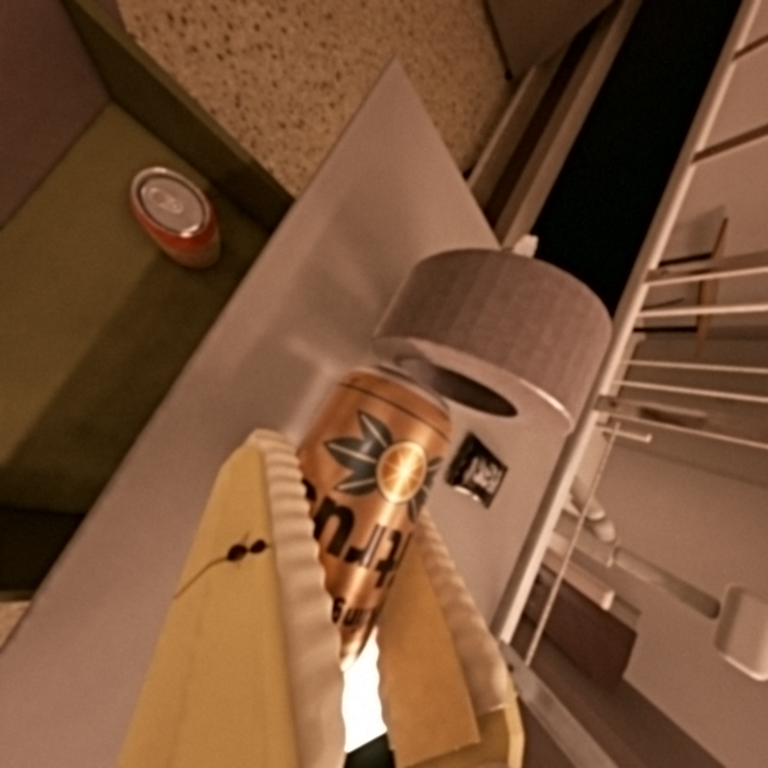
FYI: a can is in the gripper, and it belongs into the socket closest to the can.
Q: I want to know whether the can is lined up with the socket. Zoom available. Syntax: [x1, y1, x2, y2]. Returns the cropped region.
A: [260, 200, 700, 640]
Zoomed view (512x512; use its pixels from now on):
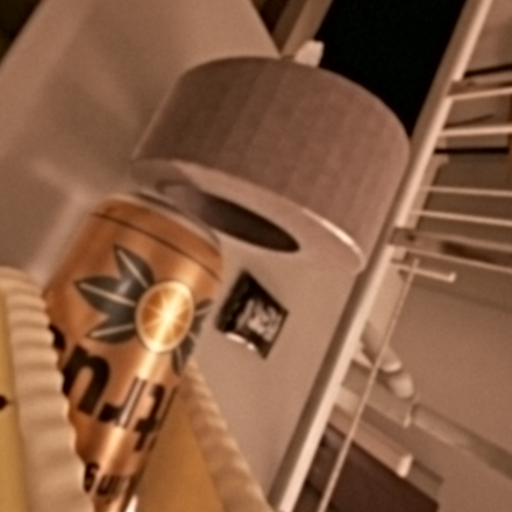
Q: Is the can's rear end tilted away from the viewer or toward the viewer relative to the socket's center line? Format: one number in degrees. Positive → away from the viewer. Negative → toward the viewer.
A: -8.4
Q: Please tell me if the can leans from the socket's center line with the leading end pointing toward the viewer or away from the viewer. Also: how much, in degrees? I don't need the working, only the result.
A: Away, 8.4°
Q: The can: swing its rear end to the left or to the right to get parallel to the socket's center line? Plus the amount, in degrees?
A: Left, 1.3°
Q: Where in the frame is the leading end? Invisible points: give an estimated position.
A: (166, 221)
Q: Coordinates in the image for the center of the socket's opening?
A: (225, 221)
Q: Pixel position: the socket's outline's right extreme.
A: (293, 253)
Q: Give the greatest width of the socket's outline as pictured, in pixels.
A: 147 px
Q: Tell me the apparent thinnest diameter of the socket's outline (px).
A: 34 px
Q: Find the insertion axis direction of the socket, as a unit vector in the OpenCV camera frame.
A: [0.46, -0.88, 0.12]
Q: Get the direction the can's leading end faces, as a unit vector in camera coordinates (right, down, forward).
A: [0.46, -0.85, 0.27]
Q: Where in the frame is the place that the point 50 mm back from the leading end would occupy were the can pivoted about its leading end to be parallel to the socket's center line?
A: (114, 321)
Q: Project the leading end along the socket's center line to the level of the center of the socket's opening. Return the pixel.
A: (179, 195)
